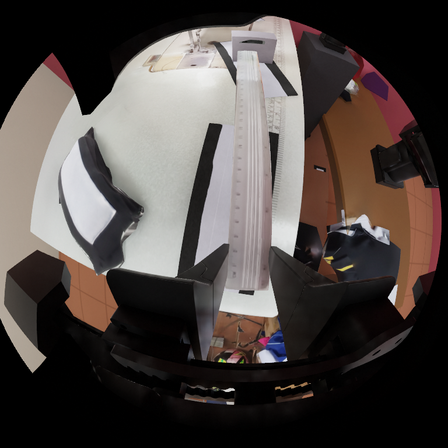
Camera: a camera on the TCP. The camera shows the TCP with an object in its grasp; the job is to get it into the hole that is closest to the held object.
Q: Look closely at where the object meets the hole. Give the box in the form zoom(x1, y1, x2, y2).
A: zoom(190, 0, 290, 100)
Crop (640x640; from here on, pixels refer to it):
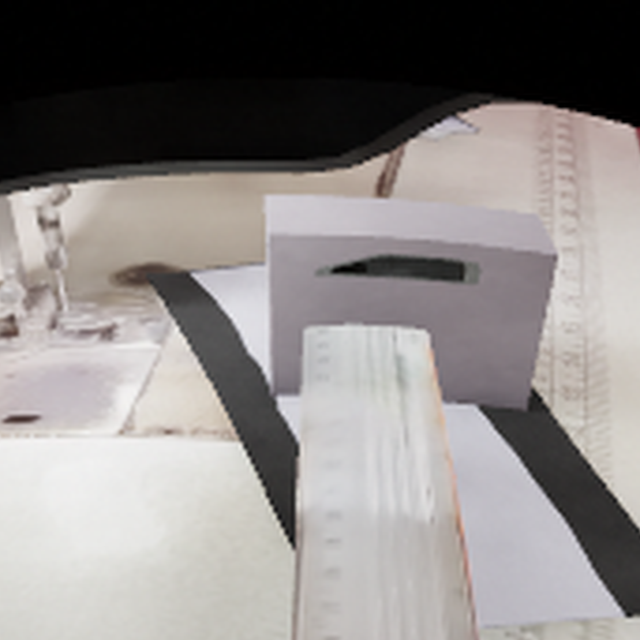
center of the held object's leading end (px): (365, 328)
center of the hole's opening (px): (398, 266)
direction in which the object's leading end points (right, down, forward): [0.06, -0.99, 0.15]
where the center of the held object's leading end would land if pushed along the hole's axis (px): (357, 280)
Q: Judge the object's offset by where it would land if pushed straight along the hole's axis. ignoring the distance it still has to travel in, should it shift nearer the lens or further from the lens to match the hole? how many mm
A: nearer the lens, 3.1 mm
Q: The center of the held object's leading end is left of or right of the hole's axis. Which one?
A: left
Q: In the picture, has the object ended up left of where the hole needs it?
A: Yes
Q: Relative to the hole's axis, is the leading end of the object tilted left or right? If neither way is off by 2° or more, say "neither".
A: neither
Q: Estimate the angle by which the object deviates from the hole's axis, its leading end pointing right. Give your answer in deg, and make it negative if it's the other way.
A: 1
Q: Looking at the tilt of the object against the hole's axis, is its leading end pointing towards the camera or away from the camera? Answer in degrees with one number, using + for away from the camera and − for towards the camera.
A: 7
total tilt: 7°
